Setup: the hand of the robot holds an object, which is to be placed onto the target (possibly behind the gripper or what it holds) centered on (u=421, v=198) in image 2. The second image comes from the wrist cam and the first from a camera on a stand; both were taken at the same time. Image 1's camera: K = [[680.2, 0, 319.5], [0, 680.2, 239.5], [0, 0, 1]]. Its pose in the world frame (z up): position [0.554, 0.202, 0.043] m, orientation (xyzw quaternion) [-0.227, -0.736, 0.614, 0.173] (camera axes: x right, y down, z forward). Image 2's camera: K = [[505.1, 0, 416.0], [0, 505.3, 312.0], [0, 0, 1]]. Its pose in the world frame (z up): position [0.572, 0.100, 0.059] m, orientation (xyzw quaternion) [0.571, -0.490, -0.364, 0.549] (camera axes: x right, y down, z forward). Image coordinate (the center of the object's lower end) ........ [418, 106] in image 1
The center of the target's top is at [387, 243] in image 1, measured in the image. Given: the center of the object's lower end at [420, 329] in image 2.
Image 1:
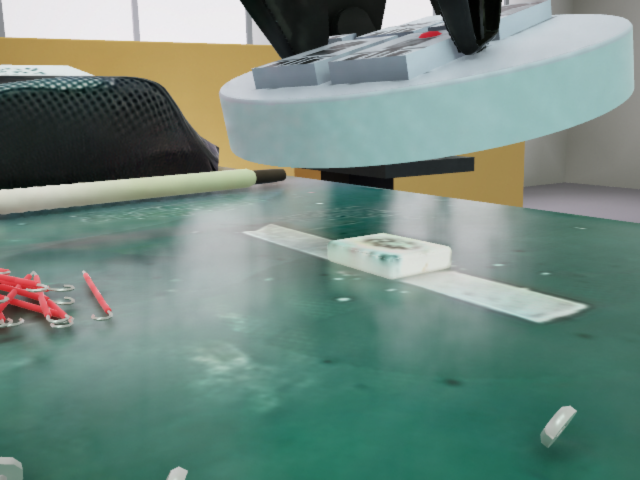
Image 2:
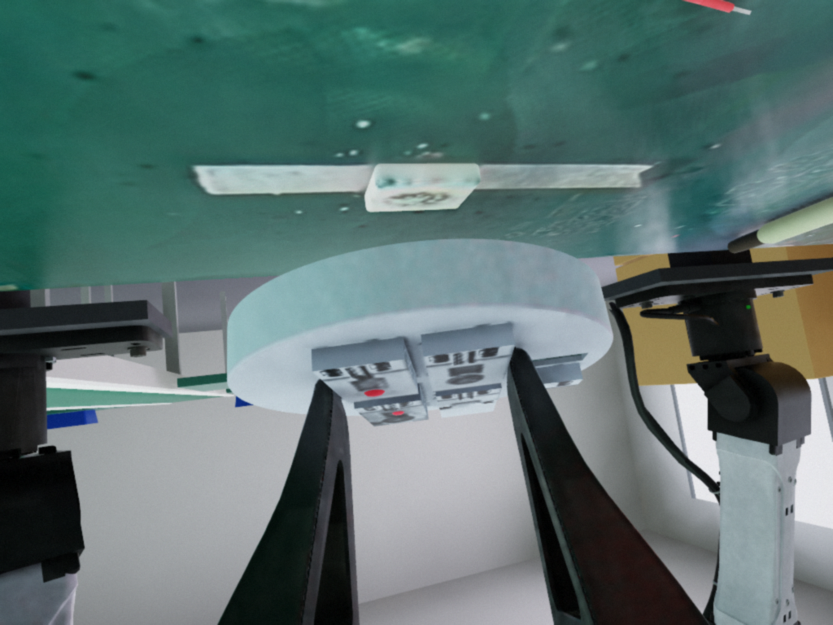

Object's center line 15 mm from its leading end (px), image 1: [411, 51]
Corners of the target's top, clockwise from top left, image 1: [323, 240], [384, 231], [455, 246], [390, 257]
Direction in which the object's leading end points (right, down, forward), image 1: [0.17, 0.92, 0.36]
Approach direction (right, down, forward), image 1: [0.02, 0.98, 0.19]
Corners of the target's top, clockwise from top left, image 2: [377, 184], [484, 182], [457, 210], [363, 213]
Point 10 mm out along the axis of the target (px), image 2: [425, 231]
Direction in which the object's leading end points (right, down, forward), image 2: [-0.11, -0.93, 0.36]
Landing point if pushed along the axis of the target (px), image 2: [405, 209]
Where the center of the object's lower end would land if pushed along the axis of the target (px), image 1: [418, 240]

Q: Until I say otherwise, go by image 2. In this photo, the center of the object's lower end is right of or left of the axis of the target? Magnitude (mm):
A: 5.3 mm left

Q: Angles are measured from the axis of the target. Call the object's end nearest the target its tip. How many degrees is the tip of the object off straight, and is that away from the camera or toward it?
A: 14°, away from the camera

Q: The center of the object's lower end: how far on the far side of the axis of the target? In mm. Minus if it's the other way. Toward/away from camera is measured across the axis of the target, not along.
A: 7.6

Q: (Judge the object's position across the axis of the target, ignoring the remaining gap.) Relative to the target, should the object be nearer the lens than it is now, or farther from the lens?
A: Nearer
